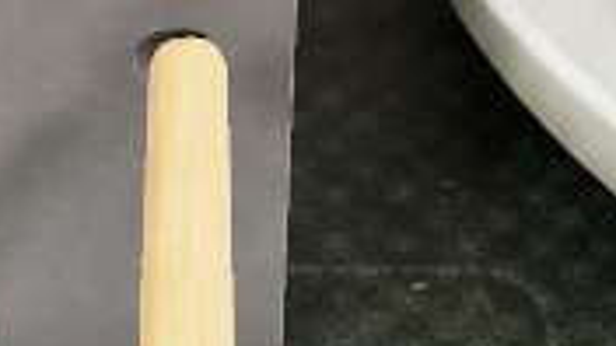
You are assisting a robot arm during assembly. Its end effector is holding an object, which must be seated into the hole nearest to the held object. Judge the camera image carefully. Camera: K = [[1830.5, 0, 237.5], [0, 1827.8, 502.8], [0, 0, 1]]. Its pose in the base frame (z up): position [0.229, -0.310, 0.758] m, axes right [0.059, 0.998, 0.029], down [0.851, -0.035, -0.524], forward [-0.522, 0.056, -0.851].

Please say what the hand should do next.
Tilt the object's rear end 5° right and 9° to the far side, pivoting on its leading end. Move the object 1 mm left and 4 mm to the far side. Then slide it straight in.
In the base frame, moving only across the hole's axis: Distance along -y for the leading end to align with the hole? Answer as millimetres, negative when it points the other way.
+1
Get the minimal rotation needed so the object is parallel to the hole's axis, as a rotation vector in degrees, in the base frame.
[0, 8, 5]
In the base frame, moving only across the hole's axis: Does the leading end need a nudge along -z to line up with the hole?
Yes
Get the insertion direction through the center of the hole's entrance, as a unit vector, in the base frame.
[-1.00, -0.05, 0.00]
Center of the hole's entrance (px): (175, 61)
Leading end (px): (188, 62)
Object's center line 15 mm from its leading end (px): (187, 204)
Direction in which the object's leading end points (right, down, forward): [-0.01, -0.77, 0.64]
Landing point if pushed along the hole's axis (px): (182, 15)
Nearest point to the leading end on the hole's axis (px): (180, 107)
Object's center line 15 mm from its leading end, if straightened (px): (209, 227)
